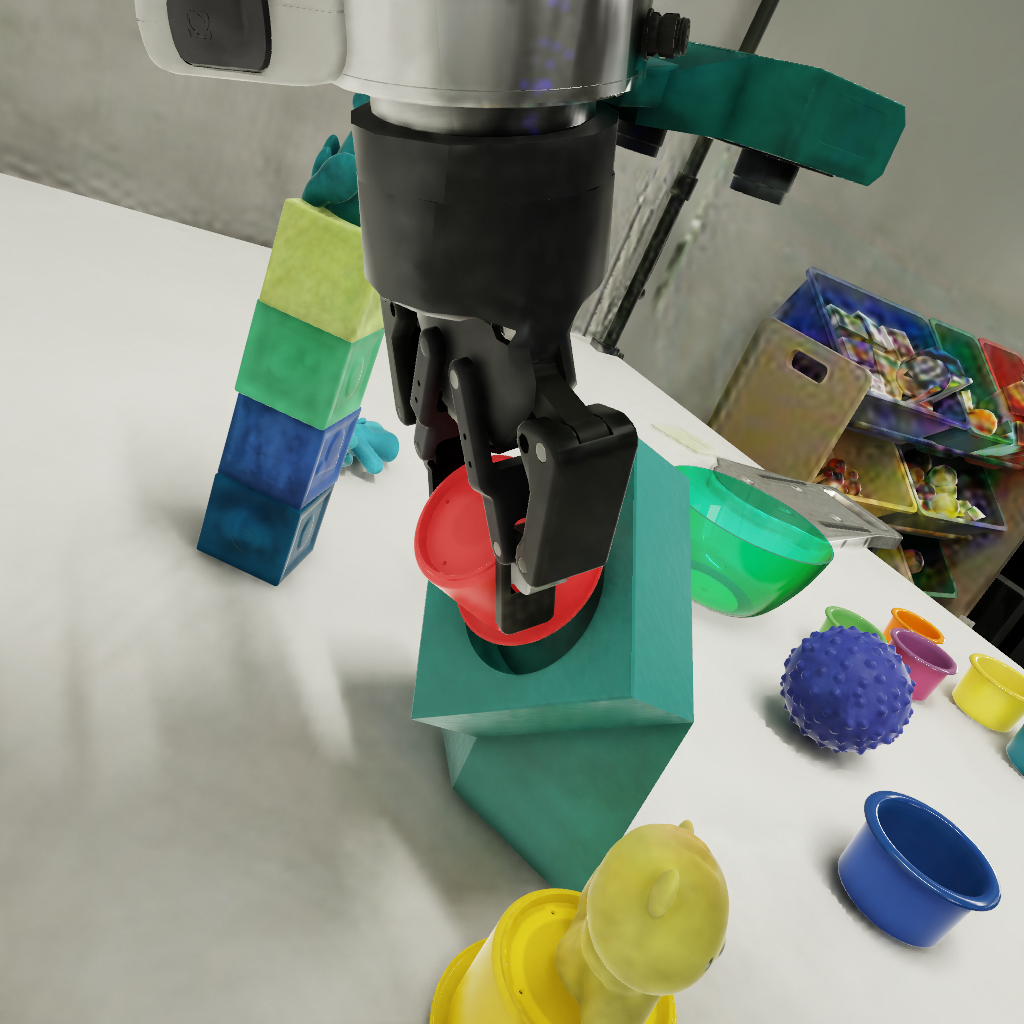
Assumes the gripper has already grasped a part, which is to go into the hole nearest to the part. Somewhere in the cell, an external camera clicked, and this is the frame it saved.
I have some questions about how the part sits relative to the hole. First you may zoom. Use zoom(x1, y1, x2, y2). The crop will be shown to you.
zoom(430, 400, 750, 720)
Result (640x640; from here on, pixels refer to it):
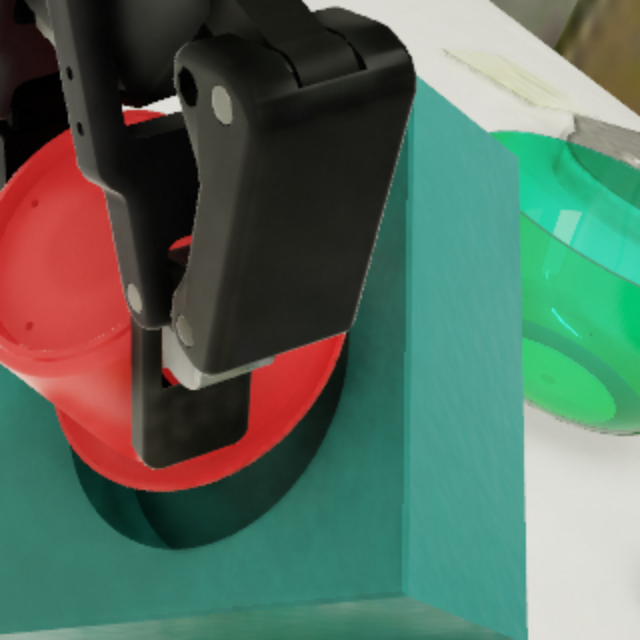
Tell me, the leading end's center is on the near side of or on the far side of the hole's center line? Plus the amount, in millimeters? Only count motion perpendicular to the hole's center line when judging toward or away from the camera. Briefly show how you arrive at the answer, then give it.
Leading end at (201, 332), hole at (200, 373)
Gap along the axis ≈ 6.8 mm
Pushed straight in, it lands at (221, 343)
Its miss has a component of 5.2 px to the near side
Scale that way ≈ 3.49 px/mm
Offset = 5.2 / 3.49 = 1.5 mm
=> near side, 1.5 mm
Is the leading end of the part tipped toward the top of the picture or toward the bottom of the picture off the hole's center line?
down
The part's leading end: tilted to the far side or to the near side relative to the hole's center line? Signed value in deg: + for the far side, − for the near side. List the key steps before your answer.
If it were straight, the part would be seen about 44° from end-on
It's seen about 42° from end-on
Its tail end leans 44 - 42 = 2° to the near side, so its leading end points to the far side
=> 2
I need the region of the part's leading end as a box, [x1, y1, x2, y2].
[61, 185, 353, 493]
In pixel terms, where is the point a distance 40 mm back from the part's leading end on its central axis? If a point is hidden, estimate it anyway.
(92, 241)
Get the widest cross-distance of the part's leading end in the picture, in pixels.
341 px
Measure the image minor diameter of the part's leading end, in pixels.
253 px
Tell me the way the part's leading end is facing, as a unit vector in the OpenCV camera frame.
[0.53, 0.48, 0.70]
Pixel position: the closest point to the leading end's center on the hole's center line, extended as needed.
(179, 363)
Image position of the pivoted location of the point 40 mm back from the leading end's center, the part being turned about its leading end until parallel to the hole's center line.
(69, 264)
